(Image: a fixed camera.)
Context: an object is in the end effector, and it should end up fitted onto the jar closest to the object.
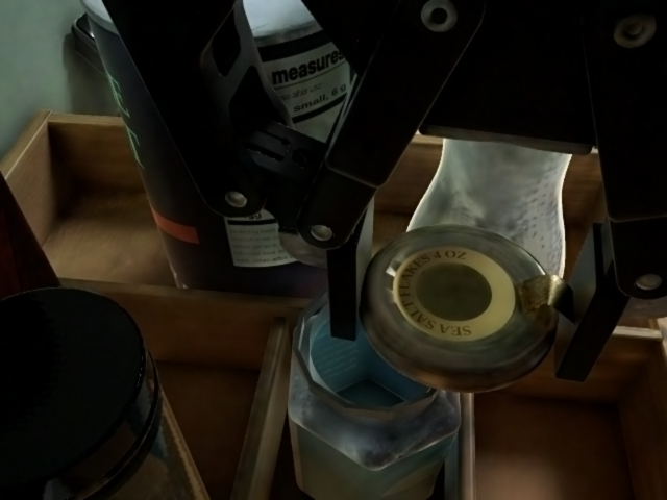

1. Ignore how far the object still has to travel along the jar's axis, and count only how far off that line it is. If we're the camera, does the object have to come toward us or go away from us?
toward us
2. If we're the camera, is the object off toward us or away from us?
away from us
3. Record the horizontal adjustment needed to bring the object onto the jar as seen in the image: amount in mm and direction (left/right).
19.8 mm left
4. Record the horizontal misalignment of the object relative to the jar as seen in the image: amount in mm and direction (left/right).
19.8 mm right
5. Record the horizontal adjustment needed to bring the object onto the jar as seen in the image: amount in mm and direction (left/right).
19.8 mm left
